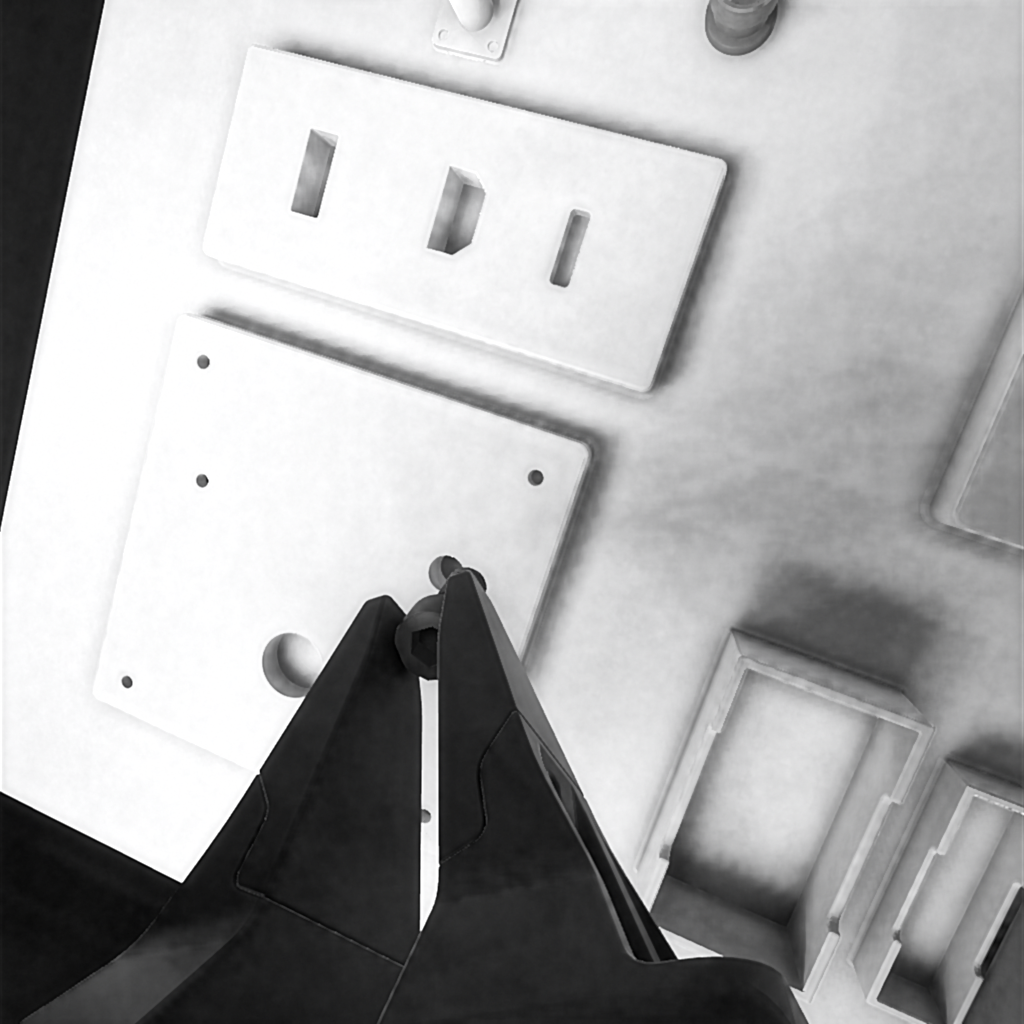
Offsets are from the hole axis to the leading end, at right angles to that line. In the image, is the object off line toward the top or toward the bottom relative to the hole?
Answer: Toward the top
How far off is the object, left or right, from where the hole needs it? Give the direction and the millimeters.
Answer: 11.8 mm right
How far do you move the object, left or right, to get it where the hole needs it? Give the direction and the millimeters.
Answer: 11.8 mm left
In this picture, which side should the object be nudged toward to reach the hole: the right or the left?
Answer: It should be nudged toward the left.
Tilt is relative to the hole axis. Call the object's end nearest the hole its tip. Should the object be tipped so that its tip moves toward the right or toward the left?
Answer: Its tip should move toward the right.
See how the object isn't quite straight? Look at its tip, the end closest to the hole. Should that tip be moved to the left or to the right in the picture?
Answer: Right
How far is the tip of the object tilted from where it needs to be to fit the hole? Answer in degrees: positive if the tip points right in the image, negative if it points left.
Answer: -4°
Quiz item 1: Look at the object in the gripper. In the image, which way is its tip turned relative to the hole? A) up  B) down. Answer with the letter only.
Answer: A
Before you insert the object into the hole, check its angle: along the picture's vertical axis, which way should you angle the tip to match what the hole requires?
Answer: Down
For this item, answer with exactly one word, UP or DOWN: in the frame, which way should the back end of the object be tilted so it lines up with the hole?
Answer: UP
